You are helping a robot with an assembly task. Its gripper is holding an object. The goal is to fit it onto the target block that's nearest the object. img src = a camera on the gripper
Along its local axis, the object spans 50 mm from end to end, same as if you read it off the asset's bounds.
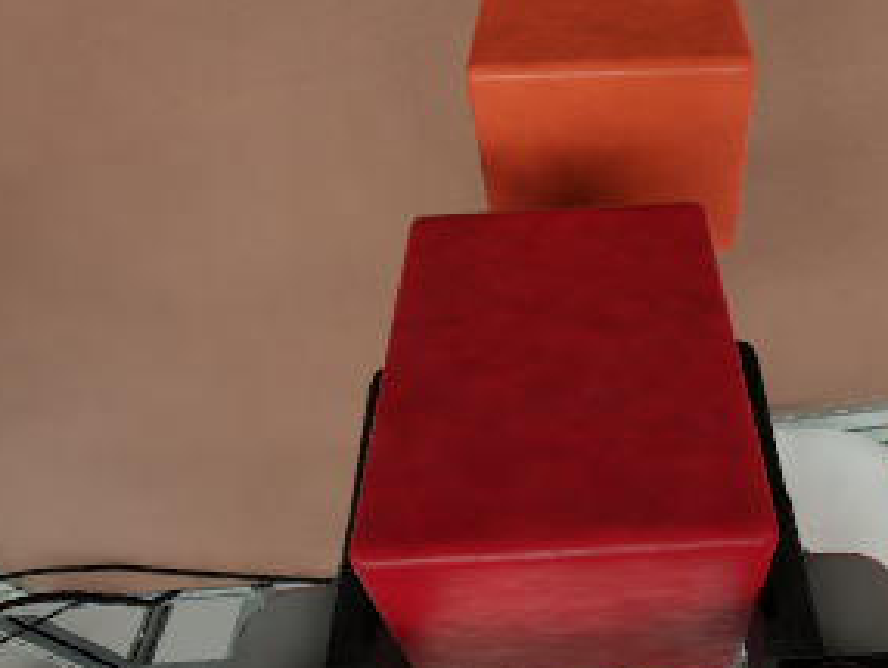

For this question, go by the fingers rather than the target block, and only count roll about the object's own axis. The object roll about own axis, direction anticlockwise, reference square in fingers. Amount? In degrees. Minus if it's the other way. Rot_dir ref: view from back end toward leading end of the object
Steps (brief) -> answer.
Across its leading end, its midline runs from (433, 299) to (695, 284)
Square in the fingers, that would run from (433, 301) to (695, 282)
So it's rolled about 2° clockwise
Answer: -2
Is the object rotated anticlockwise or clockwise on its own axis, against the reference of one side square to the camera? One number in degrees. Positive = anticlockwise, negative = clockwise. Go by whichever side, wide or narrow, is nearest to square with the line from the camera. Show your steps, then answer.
Across its leading end, its midline runs from (433, 299) to (695, 284)
Square to the camera, that would run from (432, 296) to (694, 287)
So it's rolled about 2° anticlockwise
Answer: 2
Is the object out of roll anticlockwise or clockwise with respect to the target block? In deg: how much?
1° clockwise
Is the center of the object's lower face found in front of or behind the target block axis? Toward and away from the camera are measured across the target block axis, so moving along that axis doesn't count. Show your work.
Leading end at (564, 292), target block at (612, 173)
Gap along the axis ≈ 15.4 mm
Pushed straight on, it lands at (566, 224)
Its miss has a component of 51.7 px away from the viewer
Scale that way ≈ 3.47 px/mm
Offset = 51.7 / 3.47 = 14.9 mm
Answer: Behind
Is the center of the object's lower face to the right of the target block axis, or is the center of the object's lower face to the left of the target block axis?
Left
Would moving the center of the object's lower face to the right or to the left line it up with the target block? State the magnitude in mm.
8.9 mm right
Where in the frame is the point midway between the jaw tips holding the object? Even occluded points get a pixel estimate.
(565, 361)
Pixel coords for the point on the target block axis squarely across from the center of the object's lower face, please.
(614, 240)
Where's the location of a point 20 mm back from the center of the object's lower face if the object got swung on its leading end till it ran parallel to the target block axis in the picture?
(560, 400)
